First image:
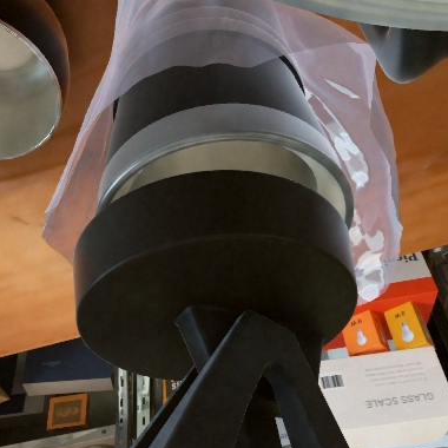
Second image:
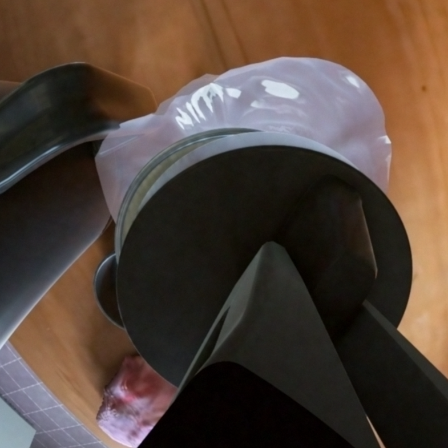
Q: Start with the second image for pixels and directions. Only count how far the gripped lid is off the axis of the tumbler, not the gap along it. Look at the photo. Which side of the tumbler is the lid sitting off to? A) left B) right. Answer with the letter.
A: B
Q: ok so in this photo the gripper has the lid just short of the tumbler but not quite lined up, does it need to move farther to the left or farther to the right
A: farther to the left
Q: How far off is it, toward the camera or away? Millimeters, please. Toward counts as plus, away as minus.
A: -4.4 mm
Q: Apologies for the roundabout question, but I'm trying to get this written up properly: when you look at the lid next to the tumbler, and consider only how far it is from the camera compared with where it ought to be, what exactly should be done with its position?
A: Move it closer to the camera
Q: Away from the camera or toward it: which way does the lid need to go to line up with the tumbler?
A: toward
